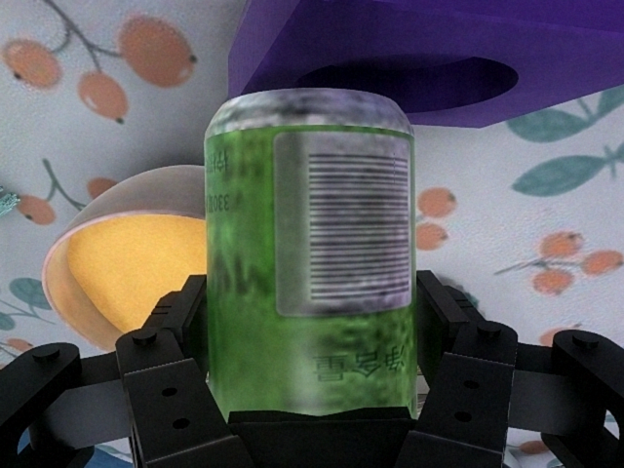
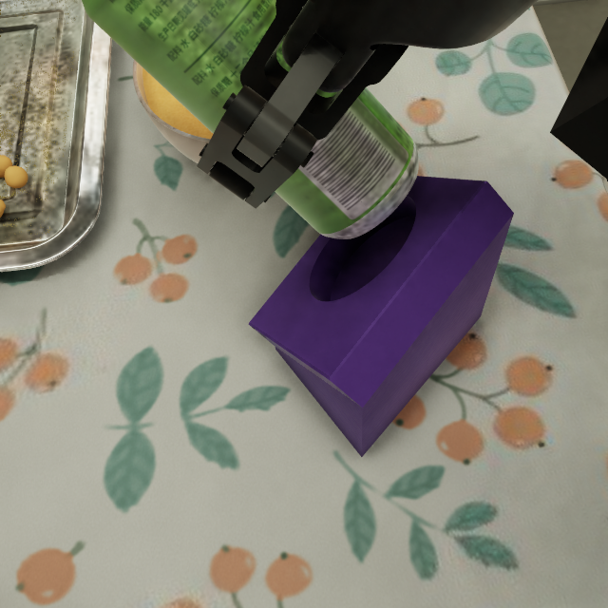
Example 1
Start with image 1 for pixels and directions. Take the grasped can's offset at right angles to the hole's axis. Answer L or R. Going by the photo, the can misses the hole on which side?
L
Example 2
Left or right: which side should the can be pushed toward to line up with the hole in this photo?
right
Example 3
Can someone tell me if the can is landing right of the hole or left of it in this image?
It's landing left of it.
